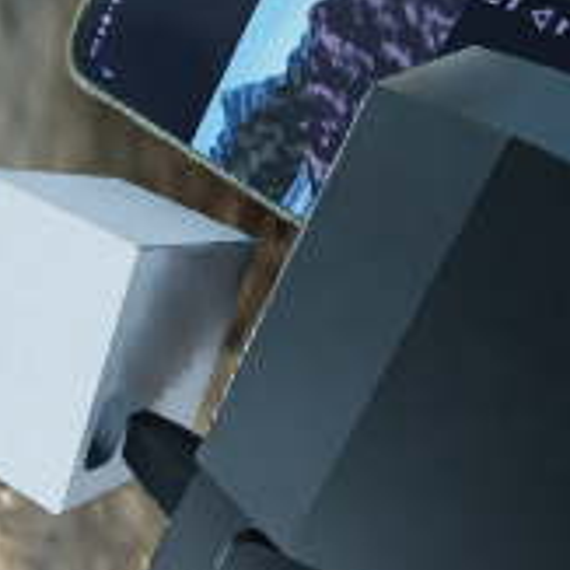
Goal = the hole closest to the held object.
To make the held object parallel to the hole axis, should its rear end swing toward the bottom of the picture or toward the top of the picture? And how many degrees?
up, 8 deg
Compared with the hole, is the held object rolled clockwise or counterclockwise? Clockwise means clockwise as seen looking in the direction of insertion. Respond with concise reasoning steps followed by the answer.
Across its leading end, its midline runs from x=126, y=457 to x=137, y=407
Matched to the hole, that would run from x=122, y=458 to x=142, y=406
So it's rolled about 12° counterclockwise
Answer: counterclockwise
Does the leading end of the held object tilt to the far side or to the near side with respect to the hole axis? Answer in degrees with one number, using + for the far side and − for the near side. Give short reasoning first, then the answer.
If it were straight, the held object would be seen about 66° from end-on
It's seen about 58° from end-on
Its rear end leans 66 - 58 = 8° to the near side, so its leading end points to the far side
Answer: 8
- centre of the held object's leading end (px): x=132, y=433
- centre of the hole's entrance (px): x=109, y=430
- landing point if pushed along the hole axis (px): x=115, y=423
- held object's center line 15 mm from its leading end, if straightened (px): x=182, y=462
